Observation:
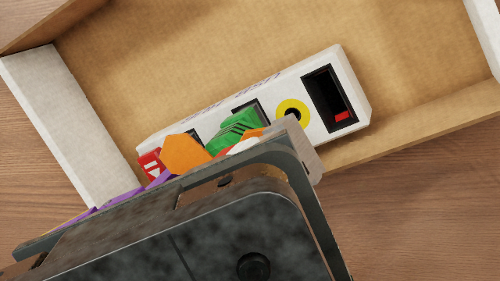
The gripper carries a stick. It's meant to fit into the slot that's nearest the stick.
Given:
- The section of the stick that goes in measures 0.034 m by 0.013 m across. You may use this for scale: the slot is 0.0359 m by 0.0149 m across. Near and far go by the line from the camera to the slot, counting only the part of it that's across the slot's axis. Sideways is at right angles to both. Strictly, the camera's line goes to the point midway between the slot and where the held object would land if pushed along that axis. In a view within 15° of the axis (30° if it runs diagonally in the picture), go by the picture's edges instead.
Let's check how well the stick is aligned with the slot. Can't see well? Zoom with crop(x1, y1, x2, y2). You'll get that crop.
crop(230, 30, 420, 220)
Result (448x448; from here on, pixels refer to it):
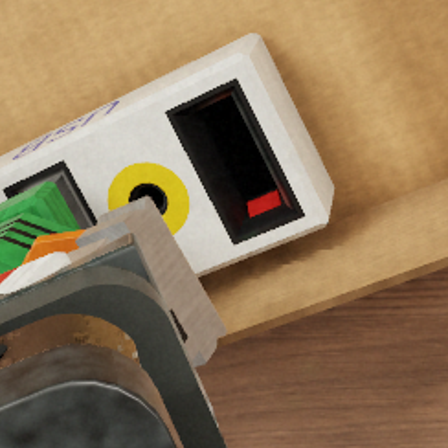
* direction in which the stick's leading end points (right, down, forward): [0.47, -0.46, 0.75]
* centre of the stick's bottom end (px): [167, 269]
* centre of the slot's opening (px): [235, 164]
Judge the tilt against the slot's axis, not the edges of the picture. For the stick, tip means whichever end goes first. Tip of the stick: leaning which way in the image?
Right
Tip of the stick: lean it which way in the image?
Left
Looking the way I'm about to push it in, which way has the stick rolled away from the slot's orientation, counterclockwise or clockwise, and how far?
Counterclockwise, 2.1°.
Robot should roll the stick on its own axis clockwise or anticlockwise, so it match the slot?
clockwise
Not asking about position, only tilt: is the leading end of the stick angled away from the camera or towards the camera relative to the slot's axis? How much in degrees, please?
10.8° towards
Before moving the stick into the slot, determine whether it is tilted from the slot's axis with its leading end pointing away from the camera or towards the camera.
towards
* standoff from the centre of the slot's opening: 0.0785 m
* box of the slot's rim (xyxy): [173, 87, 296, 237]
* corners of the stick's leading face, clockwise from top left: [105, 211], [151, 192], [229, 327], [182, 341]
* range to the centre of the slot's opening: 30.5 cm
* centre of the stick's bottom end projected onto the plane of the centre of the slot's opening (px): [223, 158]
